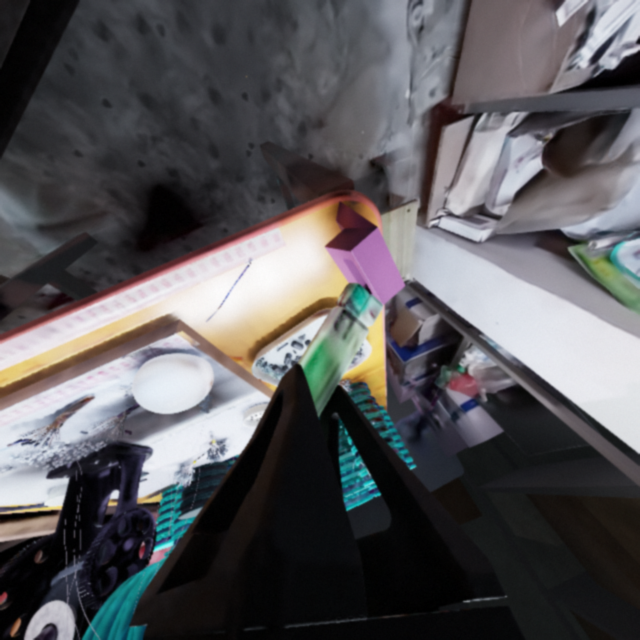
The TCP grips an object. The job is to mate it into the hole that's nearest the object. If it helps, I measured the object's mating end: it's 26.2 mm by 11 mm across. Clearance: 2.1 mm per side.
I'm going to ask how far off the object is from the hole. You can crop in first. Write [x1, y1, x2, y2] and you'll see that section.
[250, 170, 500, 420]
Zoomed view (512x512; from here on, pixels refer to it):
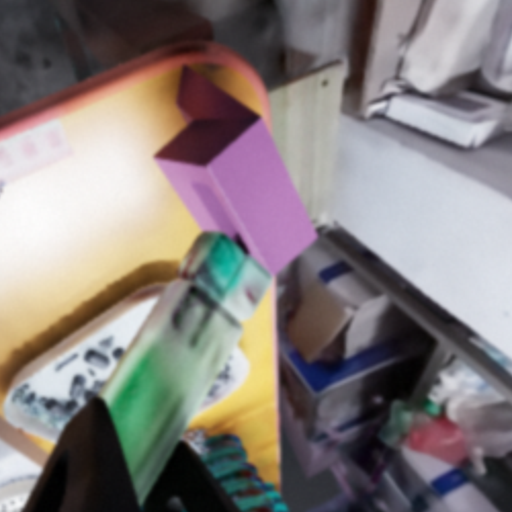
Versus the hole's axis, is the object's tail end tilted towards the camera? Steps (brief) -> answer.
If it were straight, the object would be seen about 75° from end-on
It's seen about 70° from end-on
Its tail end leans 75 - 70 = 5° towards the camera, so its leading end points away from the camera
Answer: Yes
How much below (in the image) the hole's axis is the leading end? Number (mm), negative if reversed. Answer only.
11.7
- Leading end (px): (241, 252)
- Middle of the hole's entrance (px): (221, 219)
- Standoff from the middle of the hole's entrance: 5.5 mm
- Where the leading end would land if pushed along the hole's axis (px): (255, 239)
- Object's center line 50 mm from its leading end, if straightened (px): (114, 363)
